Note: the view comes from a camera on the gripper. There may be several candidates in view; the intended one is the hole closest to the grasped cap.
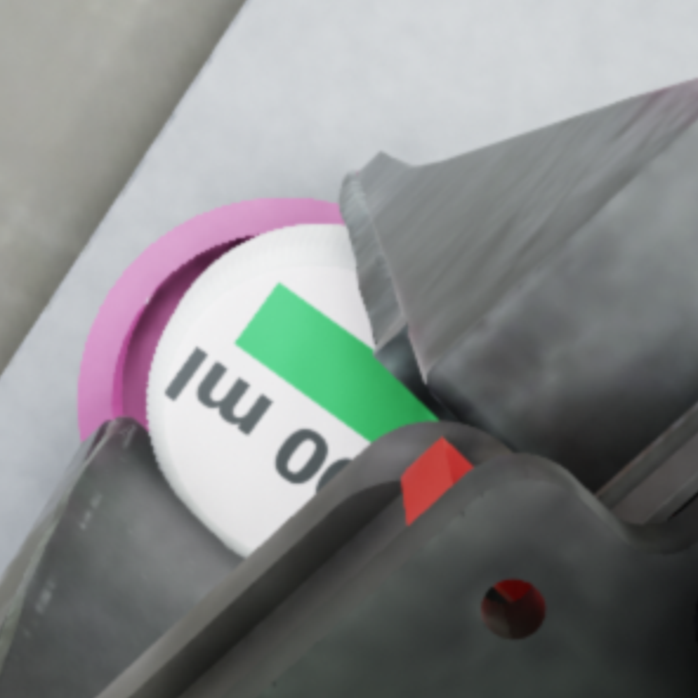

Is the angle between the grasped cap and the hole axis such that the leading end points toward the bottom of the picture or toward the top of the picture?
up
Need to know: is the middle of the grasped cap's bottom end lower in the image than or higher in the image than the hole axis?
higher
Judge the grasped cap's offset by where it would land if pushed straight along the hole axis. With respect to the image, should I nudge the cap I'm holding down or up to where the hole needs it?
down
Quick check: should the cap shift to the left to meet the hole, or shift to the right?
It should shift to the left.
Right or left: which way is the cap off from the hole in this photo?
It's off to the right.
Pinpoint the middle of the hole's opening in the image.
(284, 407)
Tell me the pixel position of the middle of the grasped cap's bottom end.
(322, 386)
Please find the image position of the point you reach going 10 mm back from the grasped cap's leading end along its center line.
(316, 410)
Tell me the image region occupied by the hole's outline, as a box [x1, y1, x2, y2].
[111, 232, 462, 579]
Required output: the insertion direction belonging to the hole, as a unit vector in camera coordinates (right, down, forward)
[0.12, -0.04, 0.99]
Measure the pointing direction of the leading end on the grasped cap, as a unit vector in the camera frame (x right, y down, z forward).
[0.15, -0.10, 0.98]
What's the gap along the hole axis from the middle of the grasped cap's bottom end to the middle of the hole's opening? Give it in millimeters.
Hard to tell from nearly end-on: about 0 to 14 mm. A look from the side would settle it.
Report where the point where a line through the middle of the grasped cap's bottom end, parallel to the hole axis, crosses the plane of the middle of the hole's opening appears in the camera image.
(325, 368)
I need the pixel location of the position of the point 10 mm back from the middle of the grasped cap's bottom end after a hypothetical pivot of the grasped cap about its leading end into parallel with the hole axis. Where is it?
(319, 404)
